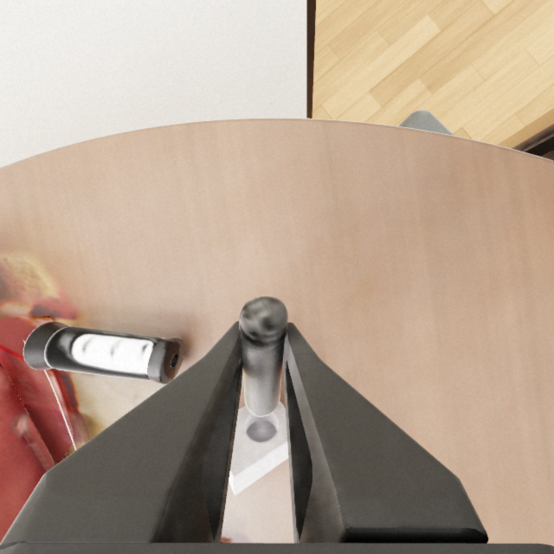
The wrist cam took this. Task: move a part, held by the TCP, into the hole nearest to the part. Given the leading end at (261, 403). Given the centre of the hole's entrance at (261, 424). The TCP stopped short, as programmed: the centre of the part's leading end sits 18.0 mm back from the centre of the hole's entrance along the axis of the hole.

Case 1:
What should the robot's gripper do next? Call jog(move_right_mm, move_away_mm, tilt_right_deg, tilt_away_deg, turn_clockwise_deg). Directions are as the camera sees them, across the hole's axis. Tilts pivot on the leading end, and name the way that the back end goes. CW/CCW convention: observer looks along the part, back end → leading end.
jog(0.2, -0.5, 1, 1, 0)
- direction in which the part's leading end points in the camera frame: [-0.03, 0.81, 0.58]
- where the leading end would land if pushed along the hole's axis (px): (261, 423)
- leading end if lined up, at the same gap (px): (262, 404)
